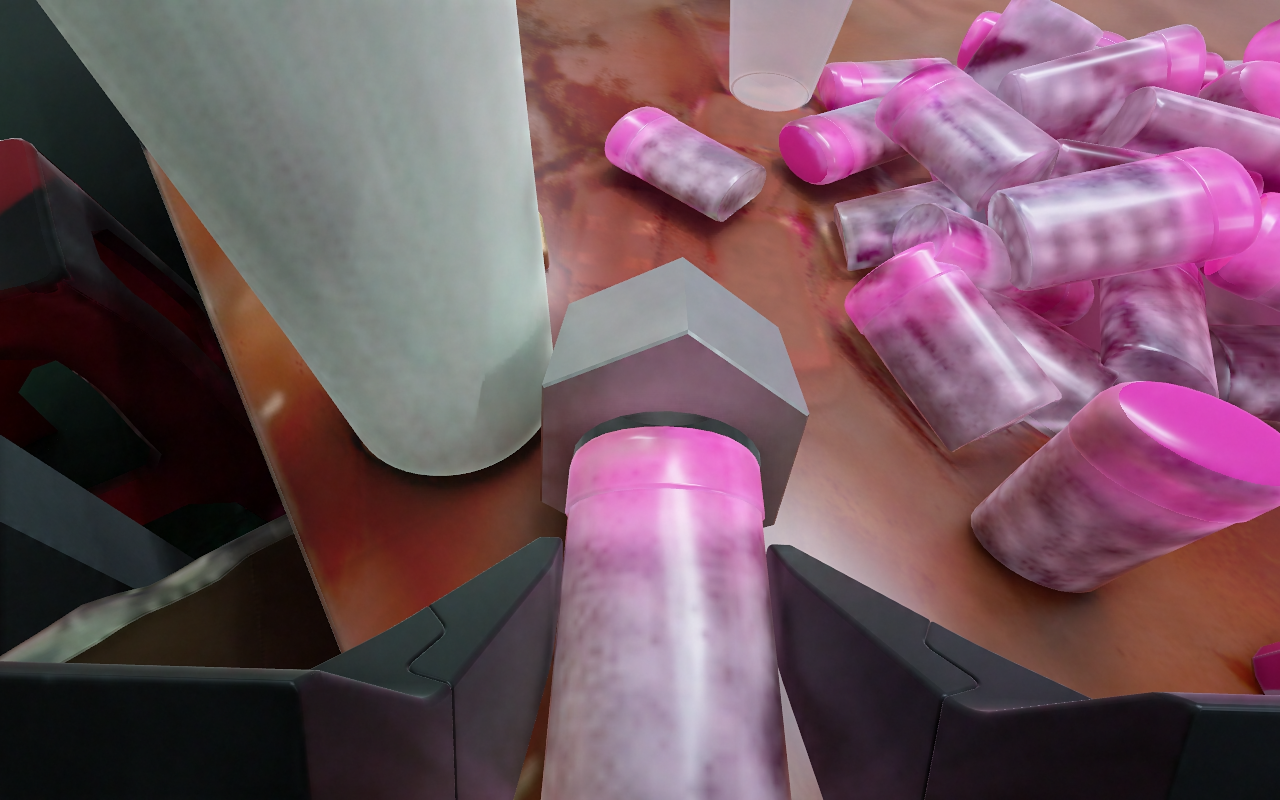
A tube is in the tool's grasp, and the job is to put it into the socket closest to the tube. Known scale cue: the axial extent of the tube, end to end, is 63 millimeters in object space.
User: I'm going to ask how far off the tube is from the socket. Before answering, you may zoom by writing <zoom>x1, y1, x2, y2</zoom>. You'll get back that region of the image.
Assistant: <zoom>450, 190, 1060, 800</zoom>
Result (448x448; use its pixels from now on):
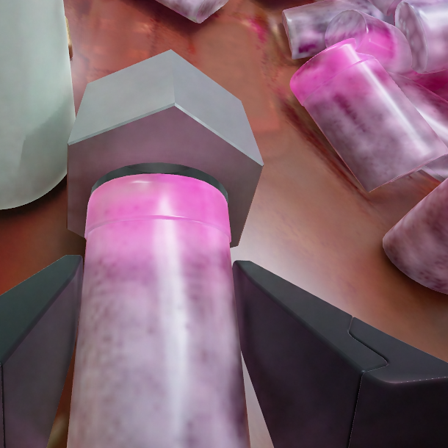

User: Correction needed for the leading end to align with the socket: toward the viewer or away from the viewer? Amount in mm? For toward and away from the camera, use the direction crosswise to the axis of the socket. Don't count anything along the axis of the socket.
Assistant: away, 7 mm

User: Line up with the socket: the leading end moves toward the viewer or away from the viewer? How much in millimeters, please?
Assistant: away, 7 mm

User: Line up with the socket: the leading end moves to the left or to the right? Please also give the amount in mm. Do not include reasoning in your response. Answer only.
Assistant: 0 mm

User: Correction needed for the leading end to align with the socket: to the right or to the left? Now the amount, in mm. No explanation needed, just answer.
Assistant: 0 mm

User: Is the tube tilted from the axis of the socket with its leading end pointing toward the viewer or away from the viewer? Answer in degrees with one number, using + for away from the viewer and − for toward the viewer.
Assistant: -20

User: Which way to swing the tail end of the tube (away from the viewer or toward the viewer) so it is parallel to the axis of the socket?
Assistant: toward

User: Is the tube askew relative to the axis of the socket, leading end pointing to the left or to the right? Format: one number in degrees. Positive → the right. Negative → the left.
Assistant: 0
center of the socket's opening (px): [159, 199]
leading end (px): [157, 190]
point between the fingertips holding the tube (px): [153, 278]
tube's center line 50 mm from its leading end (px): [158, 396]
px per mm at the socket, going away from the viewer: 2.7
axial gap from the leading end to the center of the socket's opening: 5 mm
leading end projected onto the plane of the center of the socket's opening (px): [157, 180]
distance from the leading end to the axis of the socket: 7 mm
